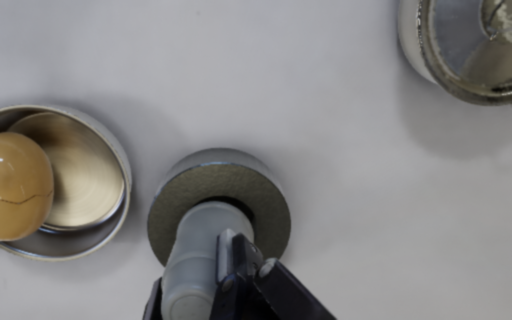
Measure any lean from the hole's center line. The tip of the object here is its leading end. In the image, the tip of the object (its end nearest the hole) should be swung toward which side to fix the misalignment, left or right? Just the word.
left
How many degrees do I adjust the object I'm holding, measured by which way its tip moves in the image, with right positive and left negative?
-6°
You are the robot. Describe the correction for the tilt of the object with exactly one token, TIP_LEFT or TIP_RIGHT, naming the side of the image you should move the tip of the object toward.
TIP_LEFT
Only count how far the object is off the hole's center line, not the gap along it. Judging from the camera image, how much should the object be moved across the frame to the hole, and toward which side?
3 mm toward the right
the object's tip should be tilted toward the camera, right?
yes
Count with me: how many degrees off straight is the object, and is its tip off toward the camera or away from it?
3 degrees, away from the camera.
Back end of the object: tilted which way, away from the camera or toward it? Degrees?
Toward the camera, 3°
